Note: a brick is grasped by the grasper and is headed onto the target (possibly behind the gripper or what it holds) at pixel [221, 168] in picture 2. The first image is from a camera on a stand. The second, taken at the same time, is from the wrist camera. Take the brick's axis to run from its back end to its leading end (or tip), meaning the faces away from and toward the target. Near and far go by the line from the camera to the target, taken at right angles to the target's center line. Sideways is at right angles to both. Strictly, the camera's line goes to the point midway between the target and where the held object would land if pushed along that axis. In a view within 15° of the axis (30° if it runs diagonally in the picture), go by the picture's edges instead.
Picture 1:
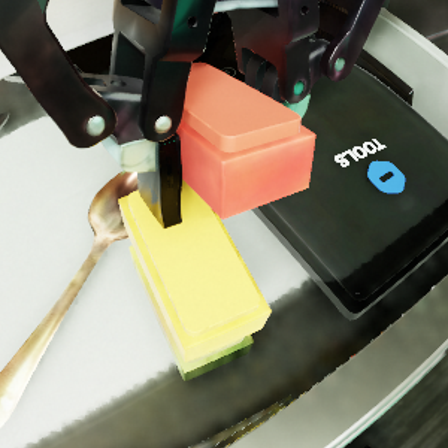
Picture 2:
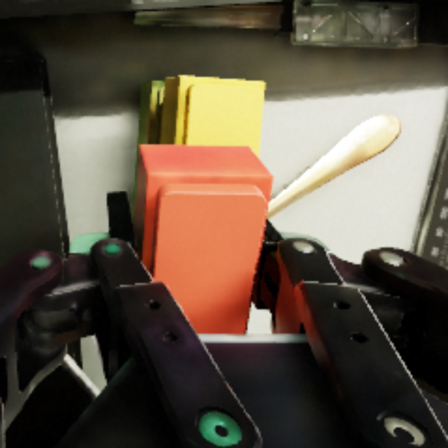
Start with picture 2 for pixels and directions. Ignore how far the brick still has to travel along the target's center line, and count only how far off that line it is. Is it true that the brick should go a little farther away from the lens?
Yes

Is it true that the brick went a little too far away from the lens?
No

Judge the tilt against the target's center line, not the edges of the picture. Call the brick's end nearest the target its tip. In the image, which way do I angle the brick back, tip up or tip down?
Tip down

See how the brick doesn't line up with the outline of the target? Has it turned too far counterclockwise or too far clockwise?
counterclockwise

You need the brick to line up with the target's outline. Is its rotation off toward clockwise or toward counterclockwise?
It's off toward counterclockwise.

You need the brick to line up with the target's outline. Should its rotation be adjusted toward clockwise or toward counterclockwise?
It should be adjusted toward clockwise.

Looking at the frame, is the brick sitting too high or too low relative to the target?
Too low
